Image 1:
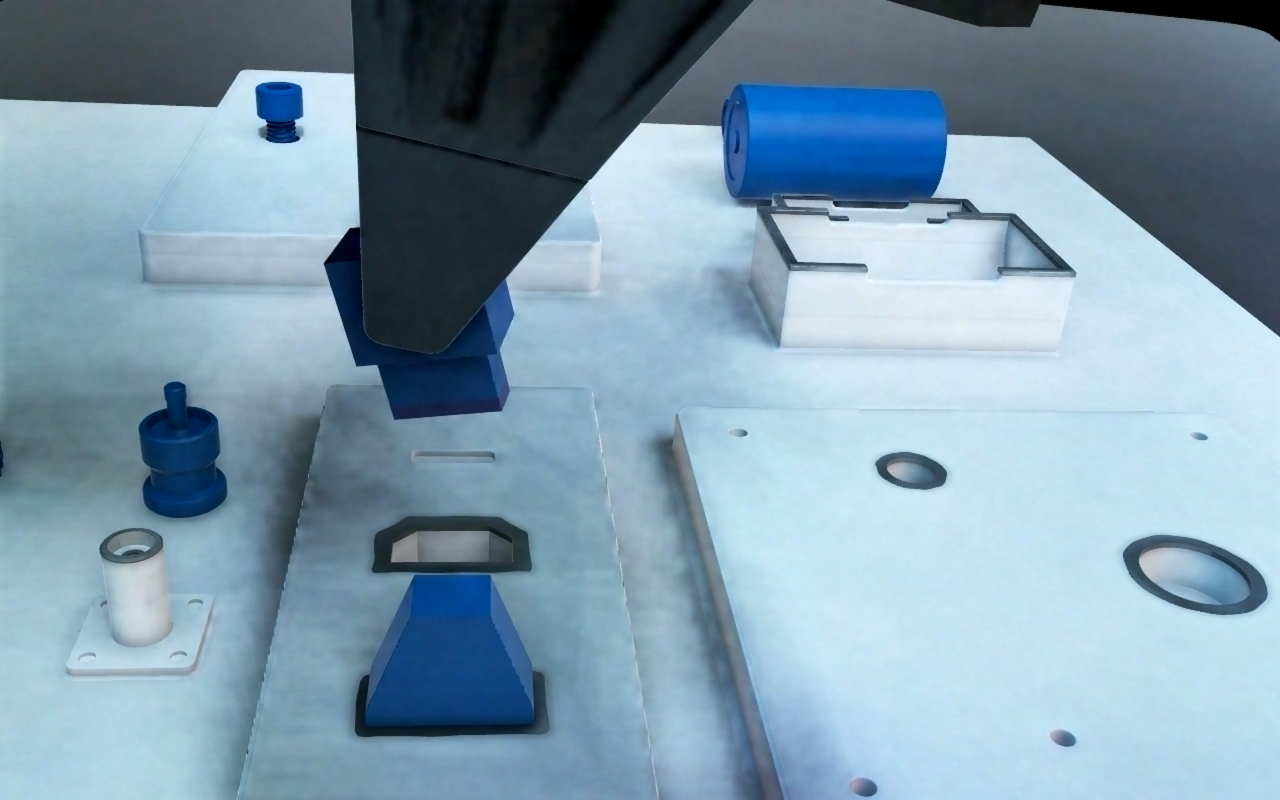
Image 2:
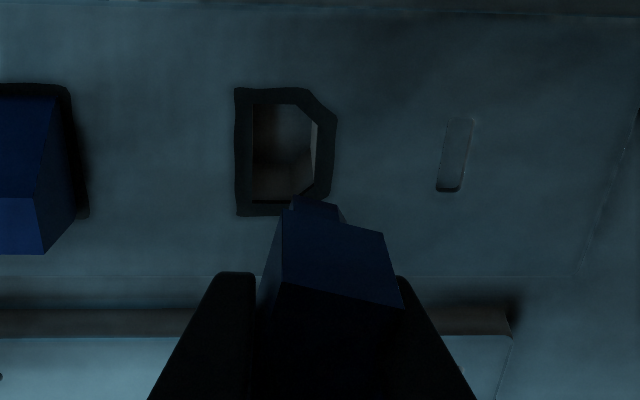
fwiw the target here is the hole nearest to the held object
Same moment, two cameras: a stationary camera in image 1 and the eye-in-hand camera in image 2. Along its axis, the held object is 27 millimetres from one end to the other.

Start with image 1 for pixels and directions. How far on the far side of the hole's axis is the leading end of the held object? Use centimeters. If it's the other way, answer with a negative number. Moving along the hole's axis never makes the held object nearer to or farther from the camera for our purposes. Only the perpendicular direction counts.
0.21

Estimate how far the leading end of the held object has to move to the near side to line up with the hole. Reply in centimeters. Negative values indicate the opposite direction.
0.21

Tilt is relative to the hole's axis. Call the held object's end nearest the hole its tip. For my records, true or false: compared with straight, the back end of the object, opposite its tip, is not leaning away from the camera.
True

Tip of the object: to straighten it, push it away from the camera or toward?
Toward

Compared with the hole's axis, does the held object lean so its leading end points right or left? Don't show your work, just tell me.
right

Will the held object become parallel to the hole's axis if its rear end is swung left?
no
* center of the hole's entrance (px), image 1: (453, 543)
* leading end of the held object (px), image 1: (453, 401)
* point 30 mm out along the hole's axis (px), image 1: (453, 370)
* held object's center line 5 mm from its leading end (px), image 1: (445, 372)
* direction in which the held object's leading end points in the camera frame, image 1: [0.17, 0.85, 0.50]
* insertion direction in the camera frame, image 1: [-0.07, 0.89, 0.46]
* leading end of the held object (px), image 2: (305, 258)
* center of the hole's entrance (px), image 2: (284, 156)
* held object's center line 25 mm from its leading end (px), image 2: (311, 377)
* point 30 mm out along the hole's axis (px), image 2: (290, 291)
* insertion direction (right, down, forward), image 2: [-0.06, -0.60, 0.80]
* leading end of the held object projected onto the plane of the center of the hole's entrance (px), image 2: (297, 157)
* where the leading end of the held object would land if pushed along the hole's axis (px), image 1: (453, 536)
